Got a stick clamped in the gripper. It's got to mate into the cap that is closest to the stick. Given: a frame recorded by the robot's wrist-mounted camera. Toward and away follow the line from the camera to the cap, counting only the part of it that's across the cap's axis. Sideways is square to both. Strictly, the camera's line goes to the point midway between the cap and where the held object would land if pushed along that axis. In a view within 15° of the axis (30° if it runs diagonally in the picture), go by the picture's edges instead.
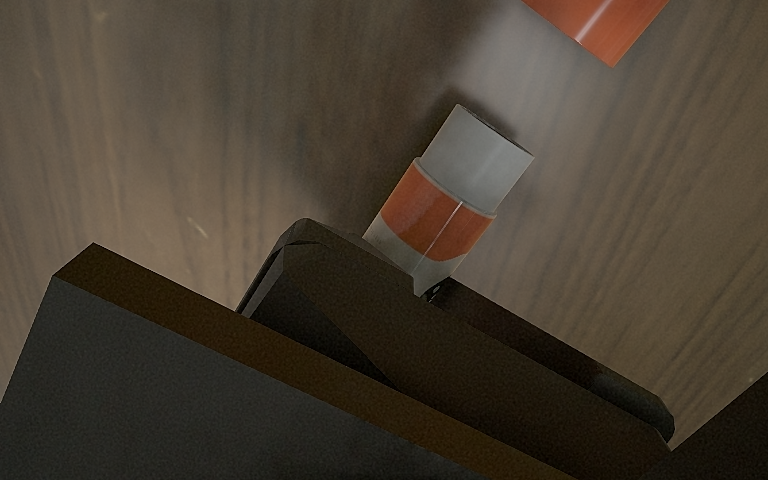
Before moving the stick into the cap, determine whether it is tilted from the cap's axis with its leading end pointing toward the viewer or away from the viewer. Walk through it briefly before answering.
Leading end at [496, 130]
30 mm back along its center line: [430, 222]
If it were straight, that would be at [430, 214]
The difference has a component of 7.8 px toward the viewer
At about 1.47 px/mm, that's 7.8 / 1.47 = 5.3 mm
Its rear end leans asin(5.3 / 30) = 10° that way, so its leading end points away from the viewer
=> Away
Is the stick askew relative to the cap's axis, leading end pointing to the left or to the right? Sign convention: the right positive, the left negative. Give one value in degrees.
-3
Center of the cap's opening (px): [563, 32]
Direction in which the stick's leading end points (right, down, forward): [0.53, -0.78, -0.33]
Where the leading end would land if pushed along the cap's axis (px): [569, 36]
